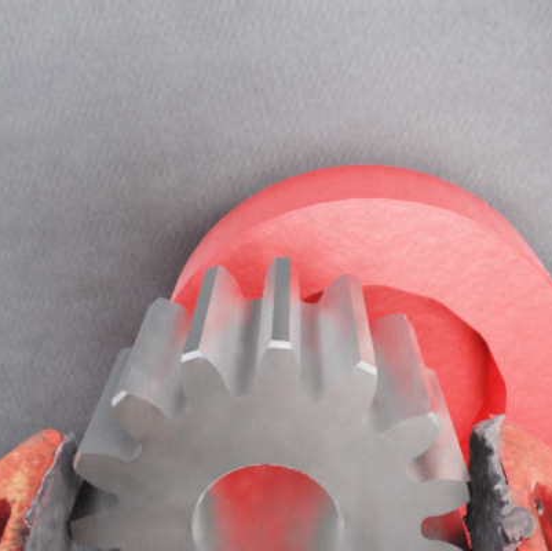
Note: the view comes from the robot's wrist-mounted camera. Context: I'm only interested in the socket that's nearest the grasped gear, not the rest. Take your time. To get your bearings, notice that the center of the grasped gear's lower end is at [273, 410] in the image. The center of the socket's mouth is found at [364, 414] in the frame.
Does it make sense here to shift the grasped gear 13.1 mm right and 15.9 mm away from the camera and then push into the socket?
Yes. It's already straight, so go ahead.
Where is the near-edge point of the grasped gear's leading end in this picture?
[266, 255]
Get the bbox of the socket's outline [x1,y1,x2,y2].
[226, 286, 505, 531]
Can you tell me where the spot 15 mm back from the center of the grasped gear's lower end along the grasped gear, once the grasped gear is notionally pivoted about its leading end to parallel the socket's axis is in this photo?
[268, 474]
